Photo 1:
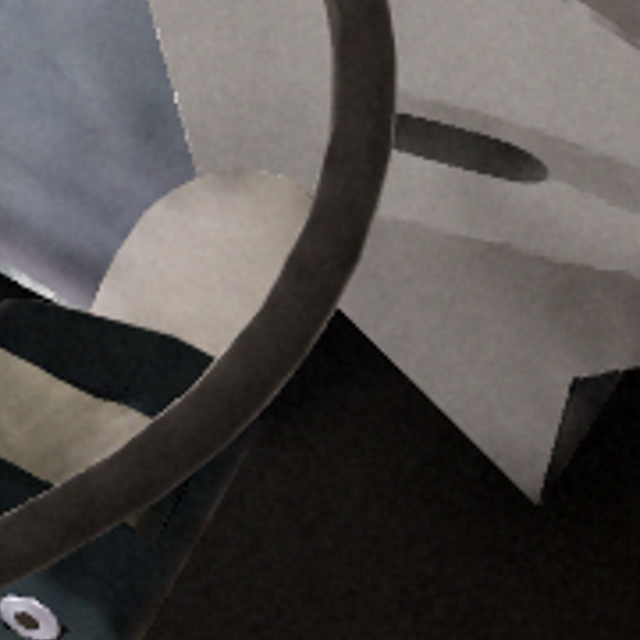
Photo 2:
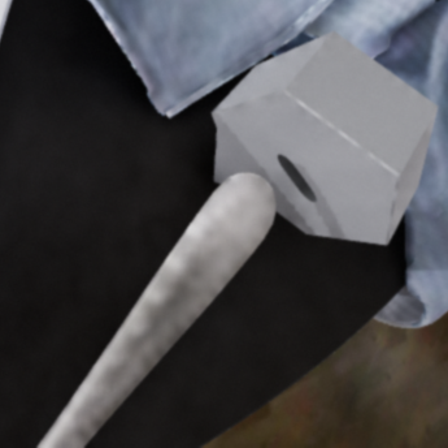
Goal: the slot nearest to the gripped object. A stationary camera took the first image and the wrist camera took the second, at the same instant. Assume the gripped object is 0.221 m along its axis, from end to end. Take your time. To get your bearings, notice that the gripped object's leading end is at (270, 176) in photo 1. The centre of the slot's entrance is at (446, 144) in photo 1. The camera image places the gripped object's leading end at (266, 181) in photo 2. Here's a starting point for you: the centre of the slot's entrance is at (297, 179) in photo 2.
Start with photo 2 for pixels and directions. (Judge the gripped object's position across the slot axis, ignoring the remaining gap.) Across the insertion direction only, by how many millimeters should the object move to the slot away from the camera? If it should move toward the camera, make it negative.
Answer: +10 mm
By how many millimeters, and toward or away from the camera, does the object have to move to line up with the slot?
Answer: 10 mm away from the camera.
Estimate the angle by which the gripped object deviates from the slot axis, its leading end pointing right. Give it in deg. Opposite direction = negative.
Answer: 1
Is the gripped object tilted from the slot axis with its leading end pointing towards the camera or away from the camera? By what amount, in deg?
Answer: Towards, 7°
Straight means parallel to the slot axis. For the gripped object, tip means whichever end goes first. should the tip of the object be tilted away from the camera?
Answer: yes
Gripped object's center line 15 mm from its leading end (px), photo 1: (206, 303)
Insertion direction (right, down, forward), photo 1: [0.48, -0.71, 0.51]
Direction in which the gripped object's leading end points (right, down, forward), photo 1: [0.40, -0.79, 0.45]
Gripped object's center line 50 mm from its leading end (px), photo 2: (149, 334)
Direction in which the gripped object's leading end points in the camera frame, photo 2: [0.59, -0.75, 0.29]
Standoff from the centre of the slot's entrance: 12 mm
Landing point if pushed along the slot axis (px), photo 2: (288, 152)
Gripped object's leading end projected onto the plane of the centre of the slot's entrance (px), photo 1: (332, 83)
